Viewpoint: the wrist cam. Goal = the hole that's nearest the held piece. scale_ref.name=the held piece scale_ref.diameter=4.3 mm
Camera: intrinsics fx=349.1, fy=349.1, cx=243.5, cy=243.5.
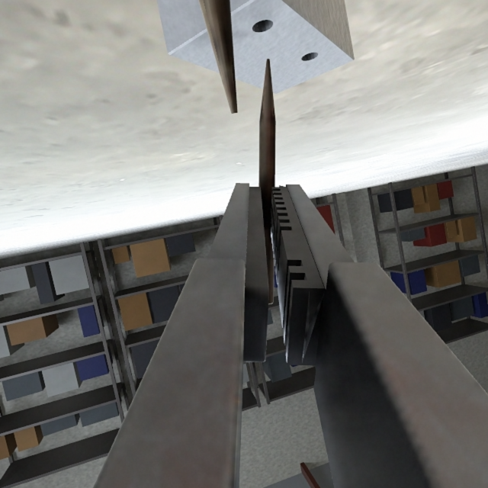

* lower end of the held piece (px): [268, 59]
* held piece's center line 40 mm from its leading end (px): [266, 211]
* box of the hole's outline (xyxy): [252, 19, 273, 32]
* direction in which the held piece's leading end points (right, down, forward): [0.01, -1.00, -0.07]
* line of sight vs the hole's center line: 63 deg
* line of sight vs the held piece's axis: 66 deg
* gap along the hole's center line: 6.8 mm
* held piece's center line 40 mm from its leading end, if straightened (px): [296, 209]
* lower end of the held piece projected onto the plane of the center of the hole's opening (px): [263, 33]
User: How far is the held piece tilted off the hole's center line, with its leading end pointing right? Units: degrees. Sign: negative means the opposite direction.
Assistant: 11
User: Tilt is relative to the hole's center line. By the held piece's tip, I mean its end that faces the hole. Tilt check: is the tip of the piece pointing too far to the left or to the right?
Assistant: right
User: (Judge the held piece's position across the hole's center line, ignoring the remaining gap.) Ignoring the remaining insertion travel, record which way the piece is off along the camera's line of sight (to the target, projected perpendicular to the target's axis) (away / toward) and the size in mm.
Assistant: Away, 3.4 mm
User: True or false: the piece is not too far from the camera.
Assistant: False
